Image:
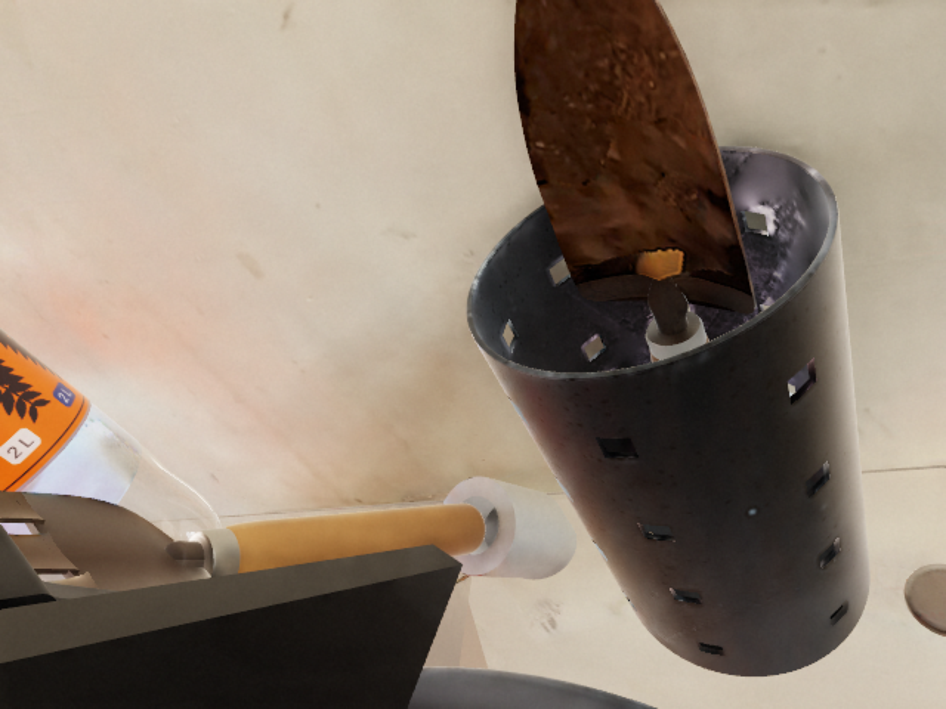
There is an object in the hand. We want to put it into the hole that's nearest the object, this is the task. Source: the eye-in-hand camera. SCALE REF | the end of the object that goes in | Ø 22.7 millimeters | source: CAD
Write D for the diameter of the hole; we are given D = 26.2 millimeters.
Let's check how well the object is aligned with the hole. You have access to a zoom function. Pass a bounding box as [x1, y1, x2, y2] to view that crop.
[330, 380, 550, 600]
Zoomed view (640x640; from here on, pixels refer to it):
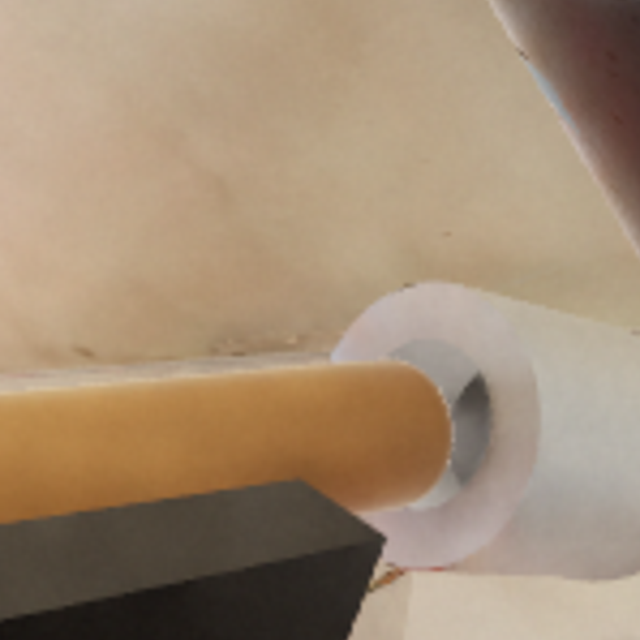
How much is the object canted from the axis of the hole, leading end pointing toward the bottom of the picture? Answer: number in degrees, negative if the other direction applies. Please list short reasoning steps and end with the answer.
Leading end at (403,432)
50 mm back along its center line: (184,450)
If it were straight, that would be at (186,401)
The difference has a component of 49.4 px toward the bottom of the picture
At about 7.85 px/mm, that's 49.4 / 7.85 = 6.3 mm
Its back end leans asin(6.3 / 50) = 7° that way, so its leading end points toward the top of the picture
Answer: -7
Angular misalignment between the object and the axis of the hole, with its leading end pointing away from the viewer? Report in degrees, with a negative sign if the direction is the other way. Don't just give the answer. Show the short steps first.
If it were straight, the object would be seen about 36° from end-on
It's seen about 36° from end-on
Its back end leans 36 - 36 = 0°
Answer: 0
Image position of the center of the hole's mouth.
(422,422)
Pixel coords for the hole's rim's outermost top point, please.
(433,337)
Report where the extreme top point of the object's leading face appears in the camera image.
(407,363)
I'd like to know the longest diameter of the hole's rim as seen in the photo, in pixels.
172 px
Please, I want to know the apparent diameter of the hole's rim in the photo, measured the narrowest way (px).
134 px
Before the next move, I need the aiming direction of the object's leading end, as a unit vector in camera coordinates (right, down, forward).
[0.57, 0.18, 0.80]
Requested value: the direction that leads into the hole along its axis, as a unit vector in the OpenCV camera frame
[0.57, 0.30, 0.76]
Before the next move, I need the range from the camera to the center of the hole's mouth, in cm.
28.7 cm
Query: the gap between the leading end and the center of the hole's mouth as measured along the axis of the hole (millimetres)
5.4 mm
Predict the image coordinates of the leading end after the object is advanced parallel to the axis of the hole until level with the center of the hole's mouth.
(422,435)
